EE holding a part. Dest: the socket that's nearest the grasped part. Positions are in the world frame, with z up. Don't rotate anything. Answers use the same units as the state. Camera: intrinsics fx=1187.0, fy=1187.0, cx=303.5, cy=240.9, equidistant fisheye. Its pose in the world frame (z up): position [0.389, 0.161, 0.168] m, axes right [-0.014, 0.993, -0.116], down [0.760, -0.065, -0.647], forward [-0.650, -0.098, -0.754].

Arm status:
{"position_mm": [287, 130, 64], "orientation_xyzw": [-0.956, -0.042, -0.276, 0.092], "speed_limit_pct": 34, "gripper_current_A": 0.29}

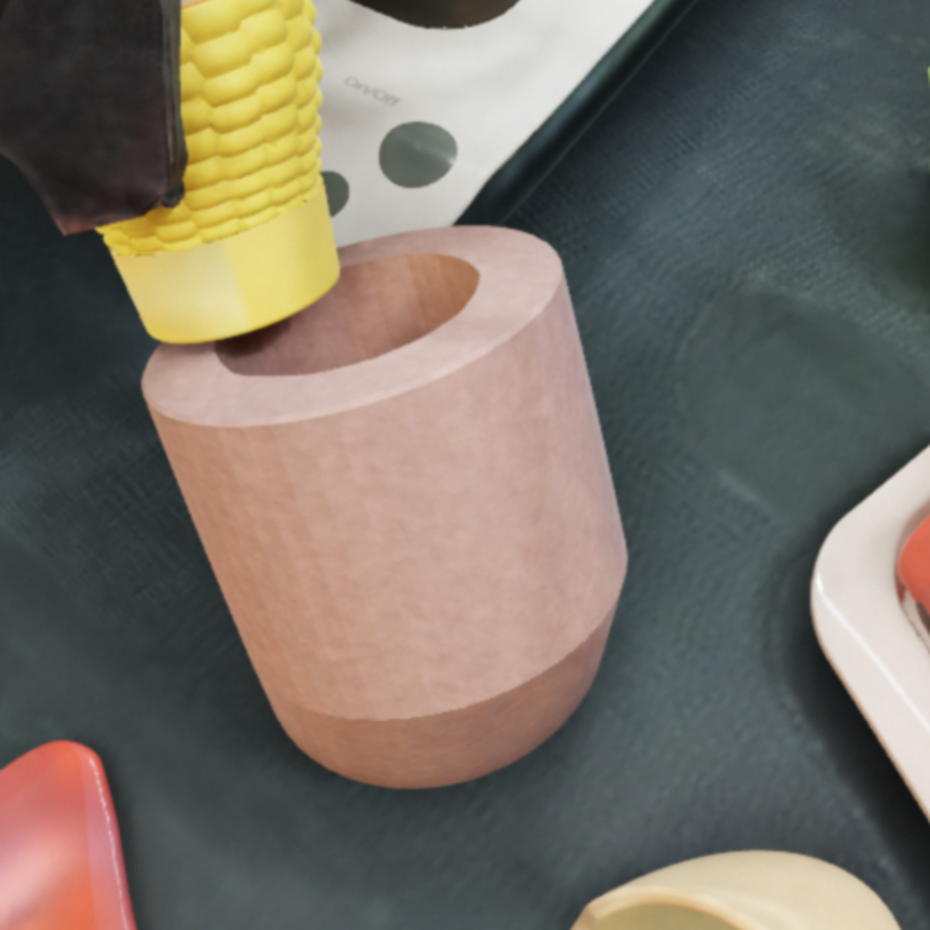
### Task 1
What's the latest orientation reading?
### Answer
[-0.956, -0.042, -0.276, 0.092]
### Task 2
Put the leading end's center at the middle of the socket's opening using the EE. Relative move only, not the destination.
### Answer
[7, 14, 6]
